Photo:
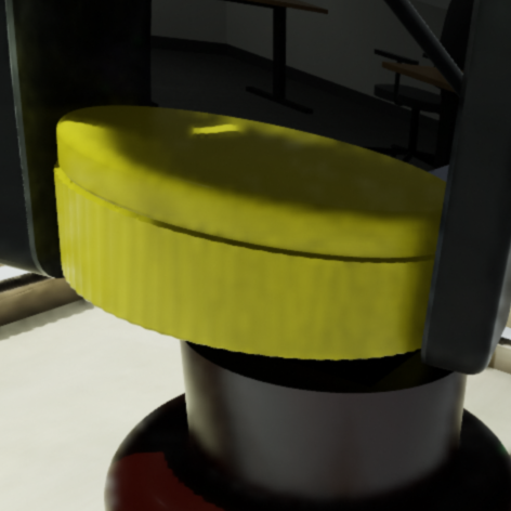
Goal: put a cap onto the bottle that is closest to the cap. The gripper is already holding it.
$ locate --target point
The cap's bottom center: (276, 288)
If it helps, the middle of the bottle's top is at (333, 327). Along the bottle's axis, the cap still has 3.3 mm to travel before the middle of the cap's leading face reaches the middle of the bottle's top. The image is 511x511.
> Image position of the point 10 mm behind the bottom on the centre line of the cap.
(280, 199)

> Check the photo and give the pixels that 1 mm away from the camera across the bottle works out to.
3.5

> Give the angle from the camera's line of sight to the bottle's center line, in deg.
66°

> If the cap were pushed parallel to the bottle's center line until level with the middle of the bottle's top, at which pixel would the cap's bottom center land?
(277, 315)

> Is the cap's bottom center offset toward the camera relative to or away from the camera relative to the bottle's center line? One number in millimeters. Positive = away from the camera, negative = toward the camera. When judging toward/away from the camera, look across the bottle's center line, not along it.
2.3

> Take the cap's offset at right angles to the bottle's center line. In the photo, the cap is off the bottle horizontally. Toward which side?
The left side

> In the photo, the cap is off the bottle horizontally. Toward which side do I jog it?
The right side

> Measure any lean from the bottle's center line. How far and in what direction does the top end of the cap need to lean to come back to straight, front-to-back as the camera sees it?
3° toward the camera
